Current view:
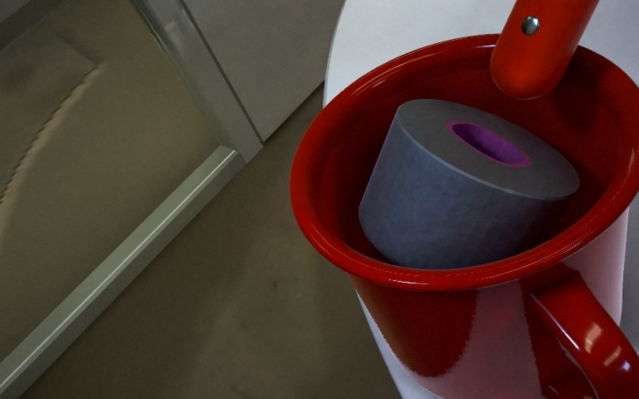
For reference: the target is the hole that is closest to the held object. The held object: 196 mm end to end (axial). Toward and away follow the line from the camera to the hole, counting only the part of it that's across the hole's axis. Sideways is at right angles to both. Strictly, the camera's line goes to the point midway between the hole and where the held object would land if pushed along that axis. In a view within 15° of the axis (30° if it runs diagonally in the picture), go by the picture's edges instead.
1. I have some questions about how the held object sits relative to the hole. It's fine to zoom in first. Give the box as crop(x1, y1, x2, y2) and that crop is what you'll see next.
crop(380, 0, 630, 250)
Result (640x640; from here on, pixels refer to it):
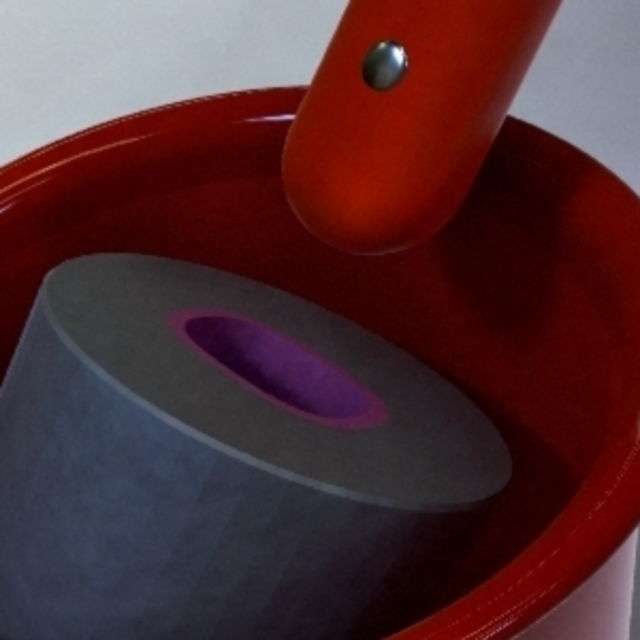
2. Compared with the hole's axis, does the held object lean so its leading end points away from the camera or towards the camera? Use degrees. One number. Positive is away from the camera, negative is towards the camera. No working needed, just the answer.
-1
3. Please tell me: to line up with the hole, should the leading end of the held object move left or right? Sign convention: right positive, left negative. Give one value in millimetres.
0
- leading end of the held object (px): (335, 245)
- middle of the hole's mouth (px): (276, 365)
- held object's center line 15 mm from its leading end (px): (404, 103)
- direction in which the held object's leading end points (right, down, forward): [-0.28, 0.83, 0.49]
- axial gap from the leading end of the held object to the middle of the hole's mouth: 15 mm
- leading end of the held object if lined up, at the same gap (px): (337, 241)
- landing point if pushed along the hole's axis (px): (274, 370)
